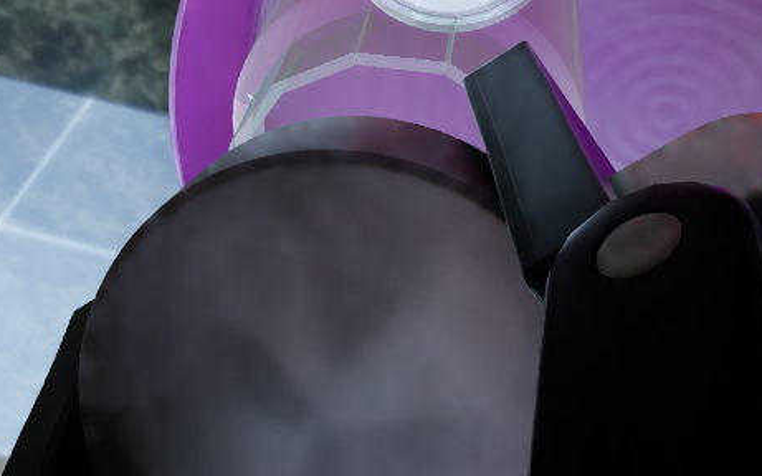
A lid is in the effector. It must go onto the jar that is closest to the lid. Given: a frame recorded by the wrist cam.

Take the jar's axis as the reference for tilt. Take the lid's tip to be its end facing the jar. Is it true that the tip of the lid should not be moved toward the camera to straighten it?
No
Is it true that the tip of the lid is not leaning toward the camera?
Yes
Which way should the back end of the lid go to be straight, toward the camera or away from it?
Away from the camera, by 19°.
